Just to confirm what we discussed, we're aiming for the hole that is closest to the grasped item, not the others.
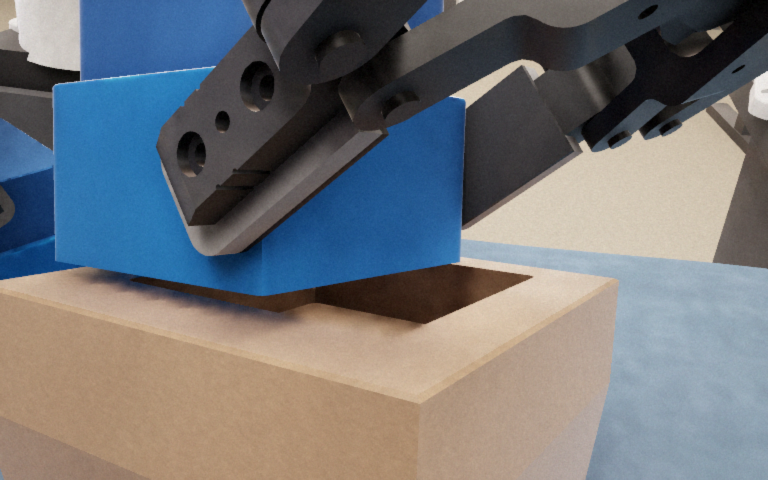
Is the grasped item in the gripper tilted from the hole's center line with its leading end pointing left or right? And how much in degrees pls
right, 1°
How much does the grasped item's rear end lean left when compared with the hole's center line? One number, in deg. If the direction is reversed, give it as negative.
1
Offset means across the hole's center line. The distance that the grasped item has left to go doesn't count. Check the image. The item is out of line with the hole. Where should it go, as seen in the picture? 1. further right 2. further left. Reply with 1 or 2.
1
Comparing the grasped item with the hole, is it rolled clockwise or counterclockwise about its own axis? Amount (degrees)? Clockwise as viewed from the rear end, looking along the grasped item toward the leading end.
clockwise, 5°
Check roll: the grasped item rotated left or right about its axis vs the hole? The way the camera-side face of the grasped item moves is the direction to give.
left
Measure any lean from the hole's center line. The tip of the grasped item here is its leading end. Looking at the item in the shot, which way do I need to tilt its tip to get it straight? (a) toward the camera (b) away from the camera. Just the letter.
b
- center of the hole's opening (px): (344, 277)
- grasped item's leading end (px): (266, 261)
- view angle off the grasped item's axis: 83°
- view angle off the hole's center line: 78°
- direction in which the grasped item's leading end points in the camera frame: [-0.02, 1.00, 0.10]
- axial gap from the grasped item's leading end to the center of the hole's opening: 3.5 mm
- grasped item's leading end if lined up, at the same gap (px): (344, 262)
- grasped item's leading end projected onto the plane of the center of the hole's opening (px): (265, 276)
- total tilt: 3°
